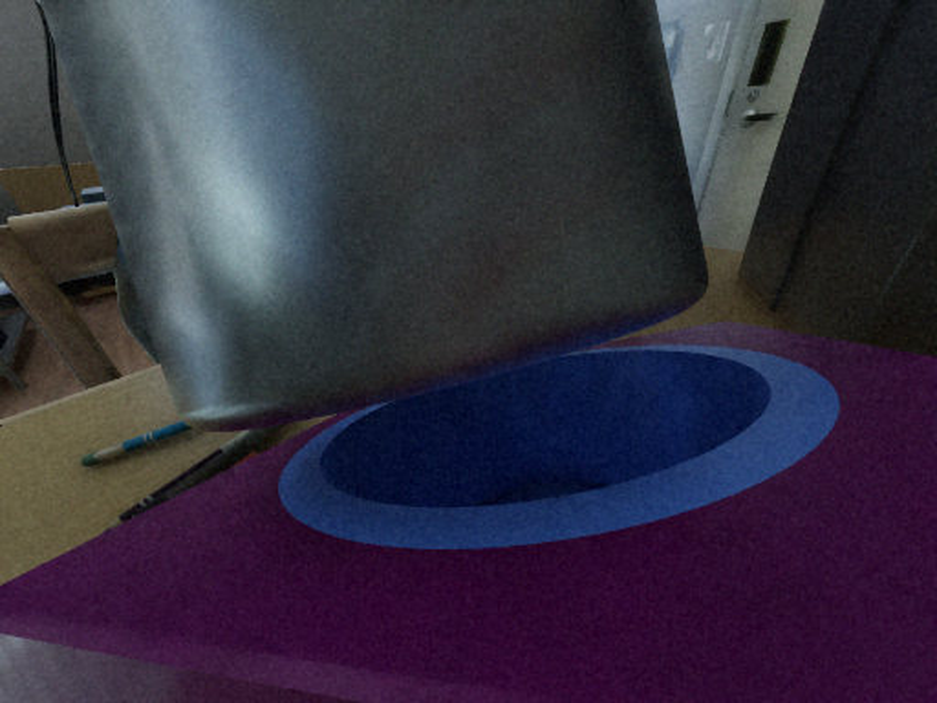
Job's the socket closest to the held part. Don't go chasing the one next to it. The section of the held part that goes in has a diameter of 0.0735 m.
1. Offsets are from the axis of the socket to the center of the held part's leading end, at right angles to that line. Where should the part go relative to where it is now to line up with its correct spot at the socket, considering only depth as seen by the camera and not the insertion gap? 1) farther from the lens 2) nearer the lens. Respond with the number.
1
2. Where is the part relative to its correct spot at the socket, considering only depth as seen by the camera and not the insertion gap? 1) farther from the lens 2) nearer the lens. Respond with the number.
2
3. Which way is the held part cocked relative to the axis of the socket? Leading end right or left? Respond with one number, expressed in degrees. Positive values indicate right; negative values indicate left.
1.8
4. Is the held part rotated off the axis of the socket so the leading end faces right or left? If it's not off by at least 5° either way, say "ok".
ok
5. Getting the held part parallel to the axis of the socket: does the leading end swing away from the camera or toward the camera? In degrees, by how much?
1.7° away
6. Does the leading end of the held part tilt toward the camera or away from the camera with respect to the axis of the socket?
toward
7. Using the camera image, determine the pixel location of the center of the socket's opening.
(519, 394)
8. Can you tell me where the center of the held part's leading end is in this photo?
(454, 354)
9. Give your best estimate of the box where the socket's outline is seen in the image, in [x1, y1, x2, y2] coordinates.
[319, 350, 768, 507]
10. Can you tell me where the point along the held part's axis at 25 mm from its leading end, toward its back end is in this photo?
(417, 209)
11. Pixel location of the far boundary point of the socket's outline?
(503, 366)
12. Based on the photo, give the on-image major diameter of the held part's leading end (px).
534
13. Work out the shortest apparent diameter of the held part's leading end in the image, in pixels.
45
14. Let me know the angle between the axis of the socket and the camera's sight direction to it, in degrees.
75.4
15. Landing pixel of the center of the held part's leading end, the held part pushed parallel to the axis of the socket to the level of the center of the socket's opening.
(469, 417)
